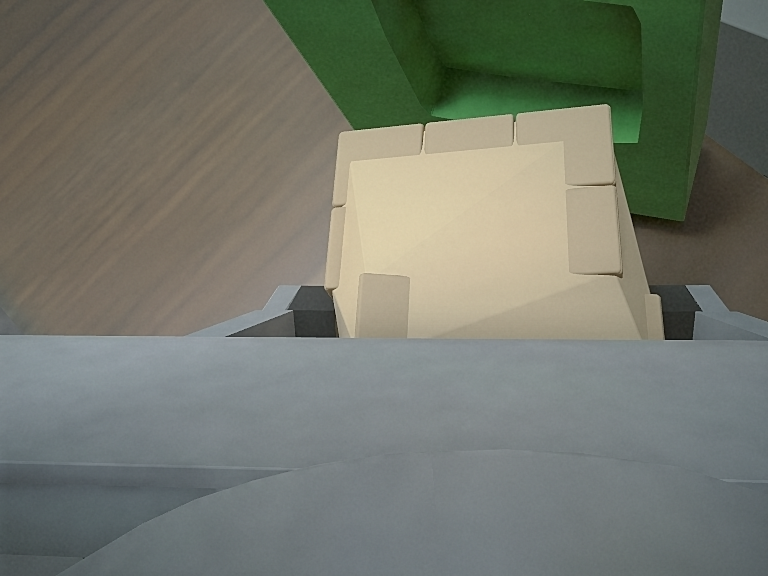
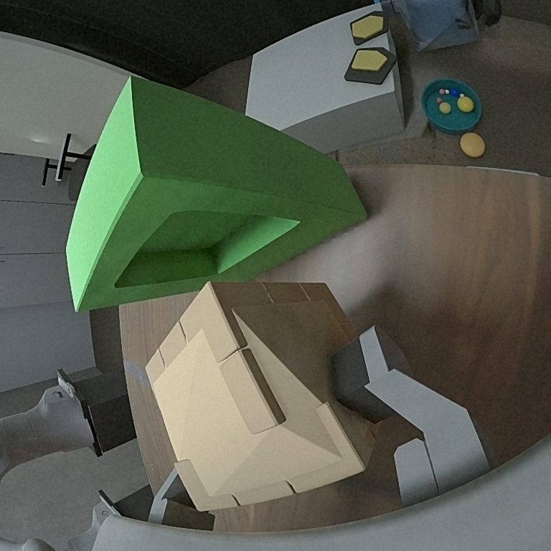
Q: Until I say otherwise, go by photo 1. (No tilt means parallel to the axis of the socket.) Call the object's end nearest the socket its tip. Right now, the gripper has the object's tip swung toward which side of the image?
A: Left
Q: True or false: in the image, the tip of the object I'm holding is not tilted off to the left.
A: False
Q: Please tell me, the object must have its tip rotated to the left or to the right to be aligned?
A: To the right.
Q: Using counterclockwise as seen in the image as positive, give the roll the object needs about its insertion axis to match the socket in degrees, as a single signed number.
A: 2
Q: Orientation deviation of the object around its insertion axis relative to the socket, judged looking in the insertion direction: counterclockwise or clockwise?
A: clockwise
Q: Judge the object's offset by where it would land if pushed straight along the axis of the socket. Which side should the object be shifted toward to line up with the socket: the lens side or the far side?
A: the lens side
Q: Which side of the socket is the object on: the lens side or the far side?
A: the far side
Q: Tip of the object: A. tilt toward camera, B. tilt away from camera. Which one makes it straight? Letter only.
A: A
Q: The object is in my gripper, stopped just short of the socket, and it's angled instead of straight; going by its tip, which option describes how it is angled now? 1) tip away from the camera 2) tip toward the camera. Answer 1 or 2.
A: 1
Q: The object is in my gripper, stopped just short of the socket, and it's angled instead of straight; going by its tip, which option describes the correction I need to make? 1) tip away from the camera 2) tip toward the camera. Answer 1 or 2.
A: 2
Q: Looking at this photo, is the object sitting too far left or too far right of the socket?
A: It's sitting too far right.
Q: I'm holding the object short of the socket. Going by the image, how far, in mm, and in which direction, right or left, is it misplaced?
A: 2 mm, right
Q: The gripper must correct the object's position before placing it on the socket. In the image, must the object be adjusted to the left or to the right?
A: To the left
